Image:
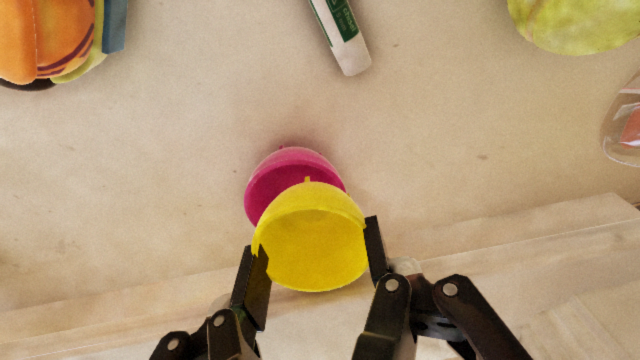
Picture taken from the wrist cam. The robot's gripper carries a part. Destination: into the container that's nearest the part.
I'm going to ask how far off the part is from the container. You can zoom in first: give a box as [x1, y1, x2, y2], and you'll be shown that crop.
[180, 50, 440, 310]
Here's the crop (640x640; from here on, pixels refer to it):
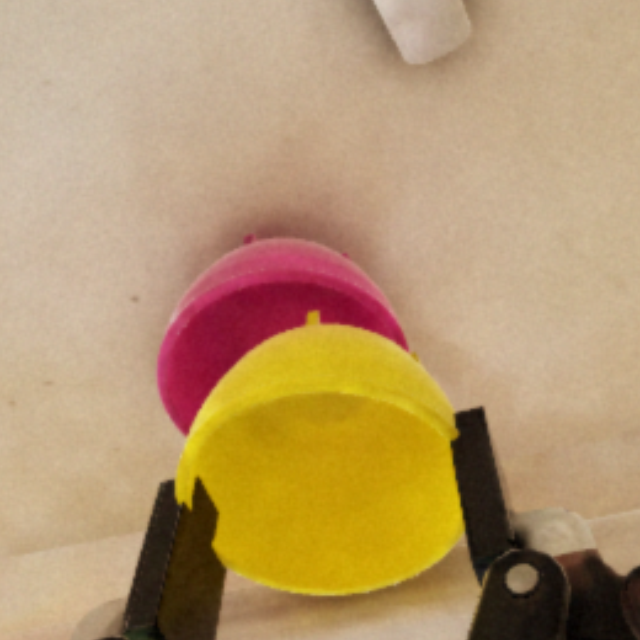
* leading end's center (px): [329, 389]
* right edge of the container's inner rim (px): [402, 373]
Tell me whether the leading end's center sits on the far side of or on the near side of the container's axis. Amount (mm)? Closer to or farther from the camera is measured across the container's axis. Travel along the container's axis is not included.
far side, 1.3 mm
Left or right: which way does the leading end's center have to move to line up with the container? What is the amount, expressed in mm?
left, 9.9 mm
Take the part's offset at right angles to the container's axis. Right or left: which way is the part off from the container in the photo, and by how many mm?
Right, 9.9 mm
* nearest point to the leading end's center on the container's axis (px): [285, 388]
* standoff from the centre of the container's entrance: 2.4 mm
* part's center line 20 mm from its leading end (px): [328, 449]
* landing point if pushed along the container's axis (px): [328, 383]
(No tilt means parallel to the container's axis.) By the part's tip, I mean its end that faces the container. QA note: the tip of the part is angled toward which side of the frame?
Right
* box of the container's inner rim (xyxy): [167, 281, 401, 466]
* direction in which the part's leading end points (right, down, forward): [0.00, -0.56, 0.83]
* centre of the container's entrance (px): [285, 381]
